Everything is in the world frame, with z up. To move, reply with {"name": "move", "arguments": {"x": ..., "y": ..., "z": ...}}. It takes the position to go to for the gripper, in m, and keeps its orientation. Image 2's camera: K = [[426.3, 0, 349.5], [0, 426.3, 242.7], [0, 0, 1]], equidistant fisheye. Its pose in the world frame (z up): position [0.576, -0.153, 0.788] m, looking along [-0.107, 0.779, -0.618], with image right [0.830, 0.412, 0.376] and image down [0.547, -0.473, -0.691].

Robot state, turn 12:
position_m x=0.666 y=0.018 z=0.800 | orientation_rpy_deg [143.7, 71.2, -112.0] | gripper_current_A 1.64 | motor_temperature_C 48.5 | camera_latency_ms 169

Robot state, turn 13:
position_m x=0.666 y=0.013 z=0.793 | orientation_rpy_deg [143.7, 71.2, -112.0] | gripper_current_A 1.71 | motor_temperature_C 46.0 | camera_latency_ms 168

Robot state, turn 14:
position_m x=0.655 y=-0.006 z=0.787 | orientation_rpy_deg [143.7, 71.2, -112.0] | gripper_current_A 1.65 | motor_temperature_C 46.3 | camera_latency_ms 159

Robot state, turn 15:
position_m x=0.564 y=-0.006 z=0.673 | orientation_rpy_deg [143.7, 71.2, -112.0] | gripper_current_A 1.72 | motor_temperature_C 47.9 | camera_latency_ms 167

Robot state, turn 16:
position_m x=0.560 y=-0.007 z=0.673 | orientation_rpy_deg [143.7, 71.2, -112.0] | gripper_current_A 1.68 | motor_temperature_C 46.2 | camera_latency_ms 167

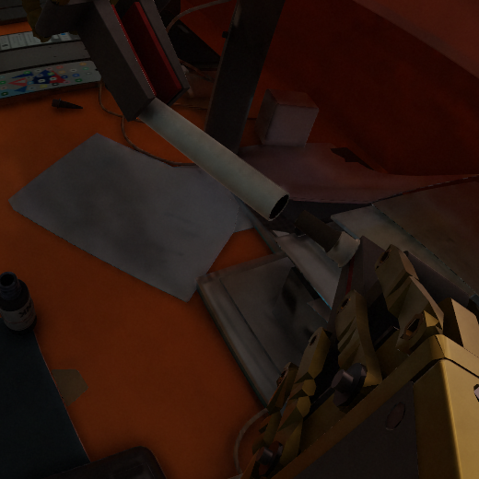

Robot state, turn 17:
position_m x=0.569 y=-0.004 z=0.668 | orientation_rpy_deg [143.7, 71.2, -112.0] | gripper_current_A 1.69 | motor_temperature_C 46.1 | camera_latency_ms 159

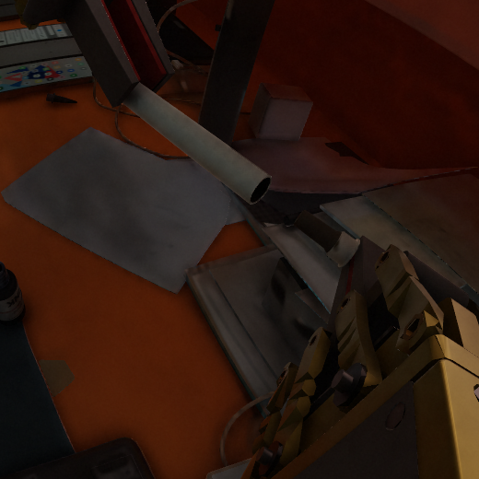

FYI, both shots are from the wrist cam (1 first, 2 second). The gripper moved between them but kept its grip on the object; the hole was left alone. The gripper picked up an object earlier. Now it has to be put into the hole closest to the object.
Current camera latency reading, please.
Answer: 159 ms
